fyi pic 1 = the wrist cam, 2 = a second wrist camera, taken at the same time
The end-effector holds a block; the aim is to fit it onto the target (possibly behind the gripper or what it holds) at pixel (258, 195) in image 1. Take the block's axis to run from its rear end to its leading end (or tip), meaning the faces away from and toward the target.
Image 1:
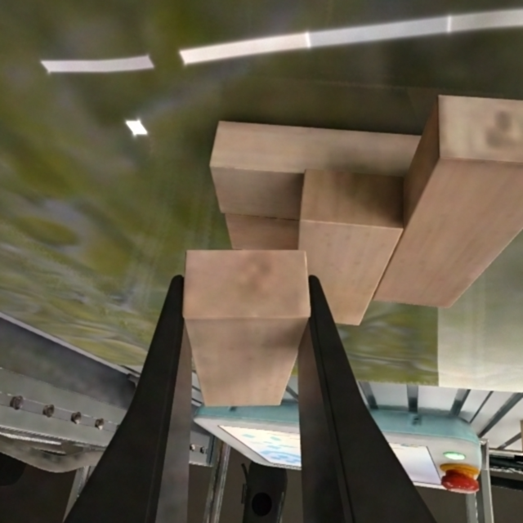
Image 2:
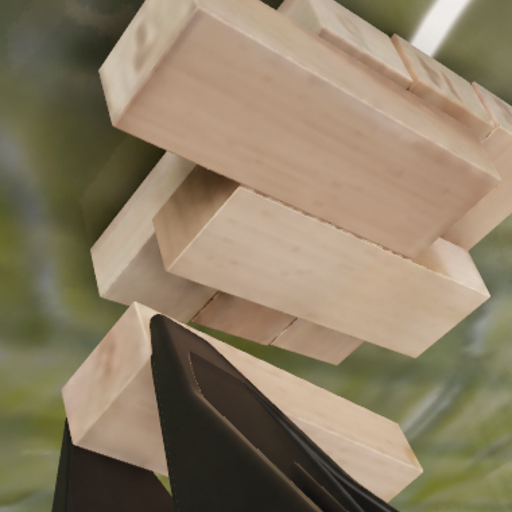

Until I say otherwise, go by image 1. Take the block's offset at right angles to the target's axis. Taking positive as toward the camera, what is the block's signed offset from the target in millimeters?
-9.9 mm
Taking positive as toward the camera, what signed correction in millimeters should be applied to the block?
+9.9 mm
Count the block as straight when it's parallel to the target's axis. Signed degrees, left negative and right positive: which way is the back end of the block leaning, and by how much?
+8°
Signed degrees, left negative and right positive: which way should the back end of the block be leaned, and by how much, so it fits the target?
-8°
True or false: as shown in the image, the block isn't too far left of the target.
True
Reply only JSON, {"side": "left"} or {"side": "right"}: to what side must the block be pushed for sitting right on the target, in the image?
{"side": "left"}
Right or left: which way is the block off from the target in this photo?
It's off to the right.
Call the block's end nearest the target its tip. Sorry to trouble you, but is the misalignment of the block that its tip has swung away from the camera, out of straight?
Yes
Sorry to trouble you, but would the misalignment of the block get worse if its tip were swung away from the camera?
Yes
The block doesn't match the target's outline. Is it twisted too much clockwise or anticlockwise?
clockwise
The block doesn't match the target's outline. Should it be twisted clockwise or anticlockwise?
anticlockwise
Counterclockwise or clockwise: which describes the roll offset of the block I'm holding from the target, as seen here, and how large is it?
Clockwise, 4°.
